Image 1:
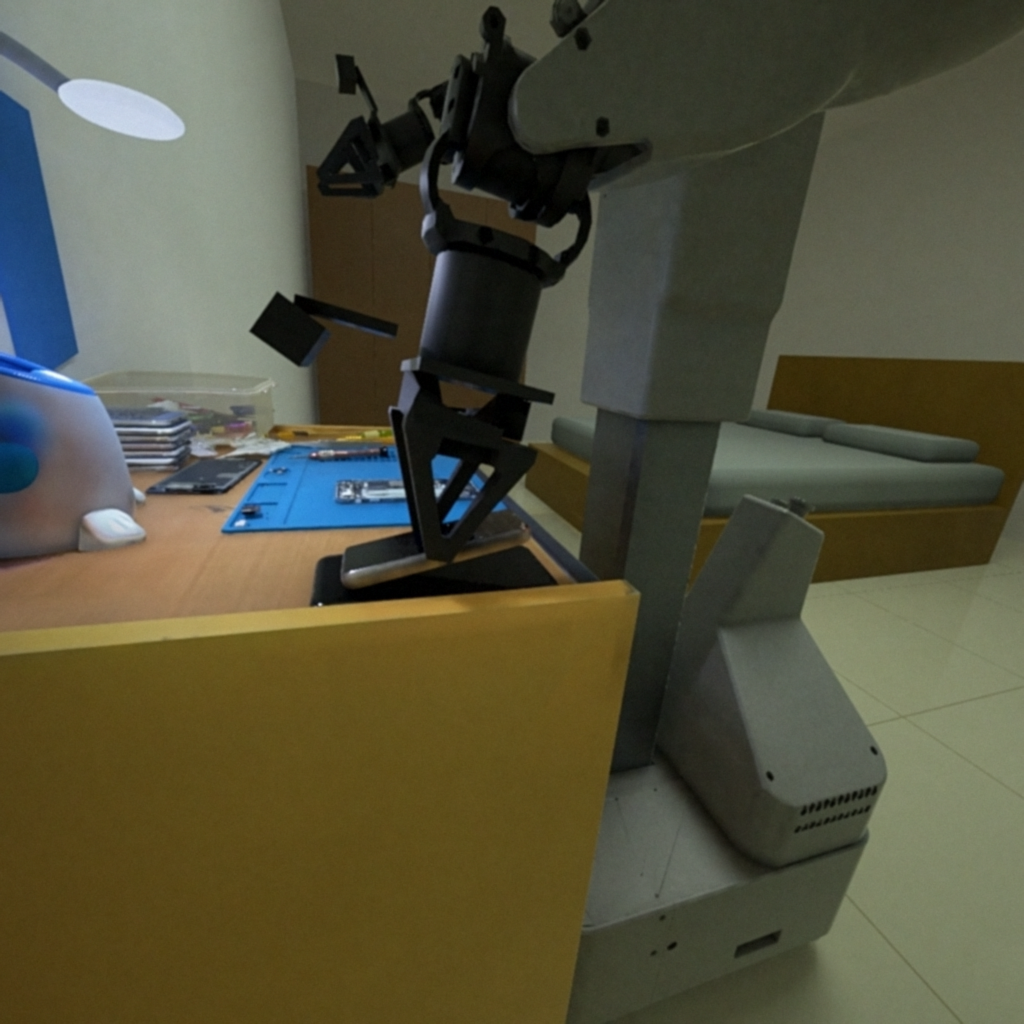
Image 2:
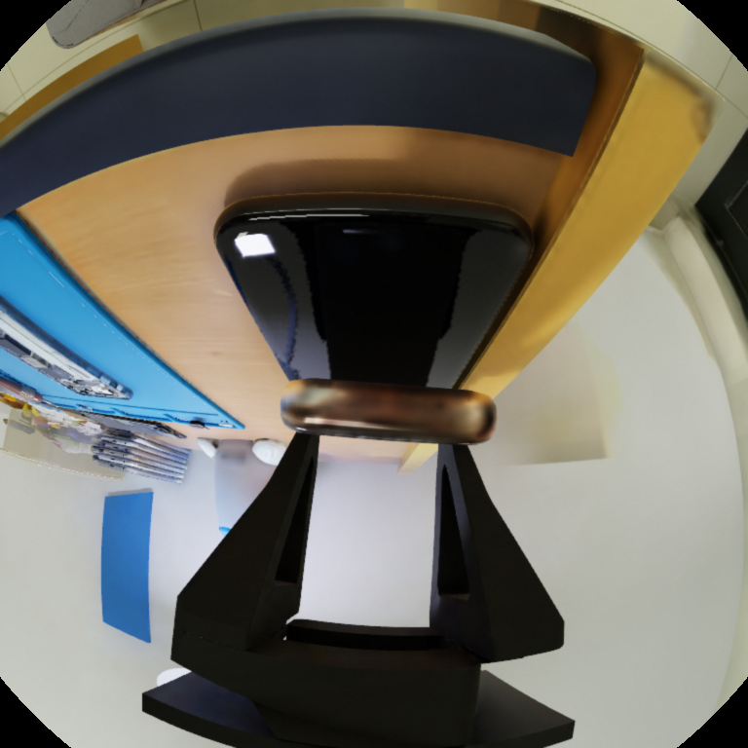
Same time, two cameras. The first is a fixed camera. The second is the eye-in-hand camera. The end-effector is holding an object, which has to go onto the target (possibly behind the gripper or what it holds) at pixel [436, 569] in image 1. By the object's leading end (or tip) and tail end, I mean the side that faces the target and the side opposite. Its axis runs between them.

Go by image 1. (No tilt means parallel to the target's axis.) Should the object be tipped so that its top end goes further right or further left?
right
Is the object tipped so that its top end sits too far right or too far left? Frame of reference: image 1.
left
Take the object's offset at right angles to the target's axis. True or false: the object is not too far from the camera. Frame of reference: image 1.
True
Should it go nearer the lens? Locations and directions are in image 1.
No
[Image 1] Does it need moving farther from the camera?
Yes.
